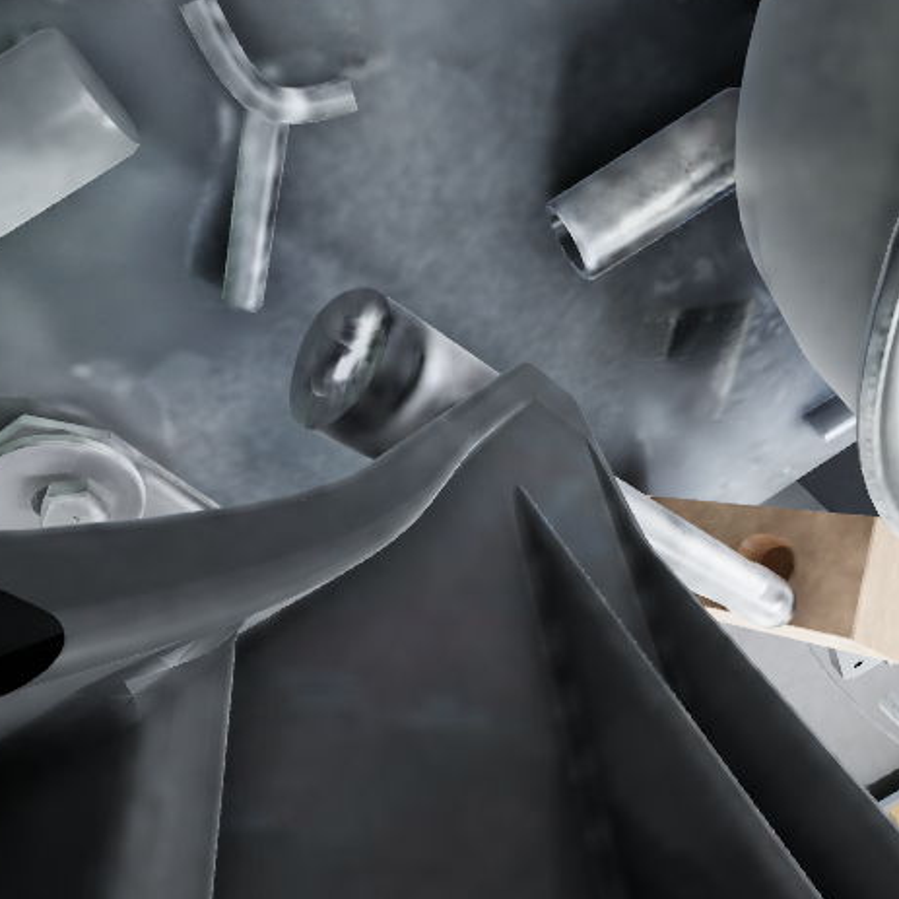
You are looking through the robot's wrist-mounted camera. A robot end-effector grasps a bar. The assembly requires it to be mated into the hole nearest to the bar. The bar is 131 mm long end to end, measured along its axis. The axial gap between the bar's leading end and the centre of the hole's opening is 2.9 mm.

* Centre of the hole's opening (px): [764, 561]
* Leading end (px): [767, 599]
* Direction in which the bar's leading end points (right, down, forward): [0.64, 0.34, 0.69]
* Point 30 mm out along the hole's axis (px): [702, 527]
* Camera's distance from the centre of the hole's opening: 19.2 cm
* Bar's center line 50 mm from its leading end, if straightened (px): [651, 543]
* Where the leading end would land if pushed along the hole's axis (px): [773, 602]
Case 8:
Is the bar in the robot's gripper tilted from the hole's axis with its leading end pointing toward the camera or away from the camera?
Away
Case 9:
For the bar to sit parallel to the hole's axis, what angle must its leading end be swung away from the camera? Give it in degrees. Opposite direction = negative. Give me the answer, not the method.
-5
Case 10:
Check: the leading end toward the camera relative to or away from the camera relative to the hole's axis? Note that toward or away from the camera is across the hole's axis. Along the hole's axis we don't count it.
Toward
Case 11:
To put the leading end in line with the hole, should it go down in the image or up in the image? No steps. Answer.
Up
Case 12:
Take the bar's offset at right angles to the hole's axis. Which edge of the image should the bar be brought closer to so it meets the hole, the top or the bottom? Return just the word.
top
